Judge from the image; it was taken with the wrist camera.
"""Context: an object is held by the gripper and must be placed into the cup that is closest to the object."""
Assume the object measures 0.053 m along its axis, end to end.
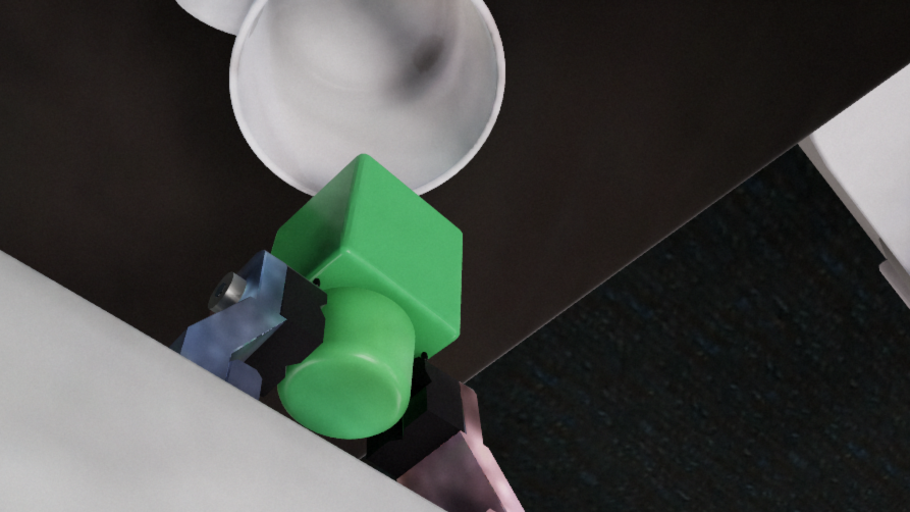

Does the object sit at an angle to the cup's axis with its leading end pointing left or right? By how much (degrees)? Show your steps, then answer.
Leading end at (369, 231)
50 mm back along its center line: (343, 388)
If it were straight, that would be at (377, 376)
The difference has a component of 35.0 px left
At about 5.35 px/mm, that's 35.0 / 5.35 = 6.5 mm
Its tail end leans asin(6.5 / 50) = 7° that way, so its leading end points right
Answer: Right, 7 deg

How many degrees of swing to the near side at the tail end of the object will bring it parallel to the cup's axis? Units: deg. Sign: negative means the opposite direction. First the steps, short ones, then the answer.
Leading end at (369, 231)
50 mm back along its center line: (343, 388)
If it were straight, that would be at (377, 376)
The difference has a component of 12.1 px to the far side
At about 3.99 px/mm, that's 12.1 / 3.99 = 3.0 mm
Its tail end leans asin(3.0 / 50) = 3° that way, so its leading end points to the near side
Answer: +3

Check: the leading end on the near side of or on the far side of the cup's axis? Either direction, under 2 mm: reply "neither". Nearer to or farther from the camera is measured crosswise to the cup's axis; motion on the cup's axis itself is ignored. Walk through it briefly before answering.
Leading end at (369, 231), cup at (367, 85)
Gap along the axis ≈ 18.6 mm
Pushed straight in, it lands at (367, 191)
Its miss has a component of 104.9 px to the far side
Scale that way ≈ 3.81 px/mm
Offset = 104.9 / 3.81 = 27.5 mm
Answer: Far side

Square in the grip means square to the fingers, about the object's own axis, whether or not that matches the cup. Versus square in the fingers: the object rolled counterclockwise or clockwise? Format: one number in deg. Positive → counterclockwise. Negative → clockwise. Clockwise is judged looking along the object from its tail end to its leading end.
-1

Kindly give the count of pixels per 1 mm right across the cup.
4.4

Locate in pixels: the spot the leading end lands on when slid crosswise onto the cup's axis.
(370, 121)
